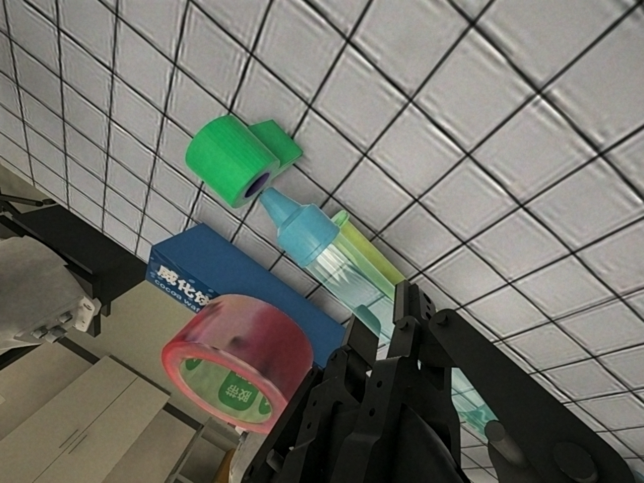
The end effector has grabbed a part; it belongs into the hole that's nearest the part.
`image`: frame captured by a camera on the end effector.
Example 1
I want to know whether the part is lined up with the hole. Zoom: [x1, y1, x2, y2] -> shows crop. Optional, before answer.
[210, 160, 320, 270]
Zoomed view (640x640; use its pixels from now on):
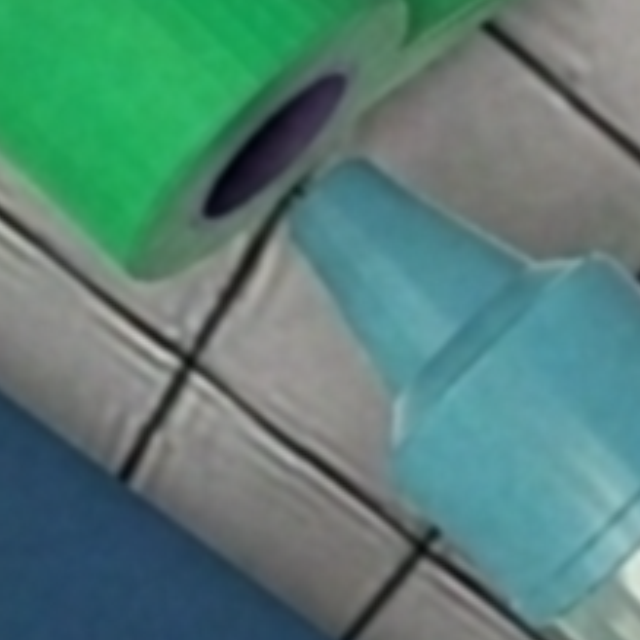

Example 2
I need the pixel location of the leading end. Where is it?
(322, 192)

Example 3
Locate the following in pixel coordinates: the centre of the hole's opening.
(276, 147)

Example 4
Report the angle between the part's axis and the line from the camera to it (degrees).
76°

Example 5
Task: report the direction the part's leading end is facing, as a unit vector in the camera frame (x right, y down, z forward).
[-0.71, -0.70, -0.09]

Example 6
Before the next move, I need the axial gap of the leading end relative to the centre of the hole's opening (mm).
5.5 mm

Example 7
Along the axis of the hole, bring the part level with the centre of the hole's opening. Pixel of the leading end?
(282, 154)

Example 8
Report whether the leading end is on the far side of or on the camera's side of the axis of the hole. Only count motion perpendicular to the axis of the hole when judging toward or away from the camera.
Far side

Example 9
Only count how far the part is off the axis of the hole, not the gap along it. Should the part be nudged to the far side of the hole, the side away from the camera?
No

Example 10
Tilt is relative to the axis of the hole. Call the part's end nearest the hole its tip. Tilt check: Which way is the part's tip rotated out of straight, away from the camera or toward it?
The tip is rotated 3° away from the camera.

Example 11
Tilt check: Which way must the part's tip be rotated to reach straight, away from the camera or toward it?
The tip must be rotated 3° toward the camera.
